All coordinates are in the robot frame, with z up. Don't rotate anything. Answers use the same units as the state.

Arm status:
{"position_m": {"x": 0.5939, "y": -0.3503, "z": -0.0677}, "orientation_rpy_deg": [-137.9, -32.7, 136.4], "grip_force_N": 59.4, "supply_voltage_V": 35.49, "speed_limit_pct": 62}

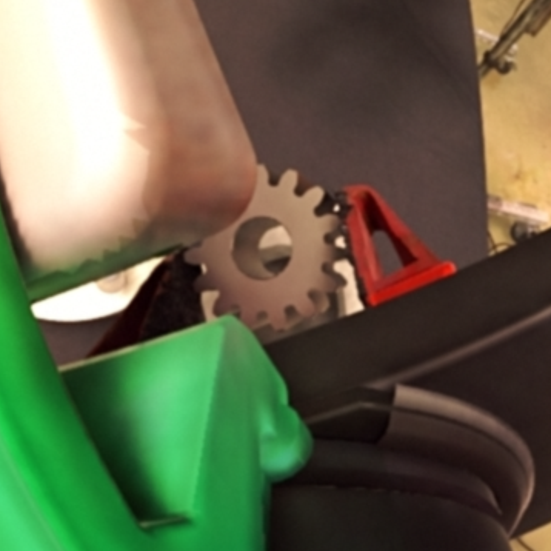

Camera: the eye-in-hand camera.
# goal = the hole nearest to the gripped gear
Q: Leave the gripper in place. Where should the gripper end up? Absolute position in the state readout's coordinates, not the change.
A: {"x": 0.5939, "y": -0.3503, "z": -0.0677}

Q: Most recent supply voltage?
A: 35.49 V
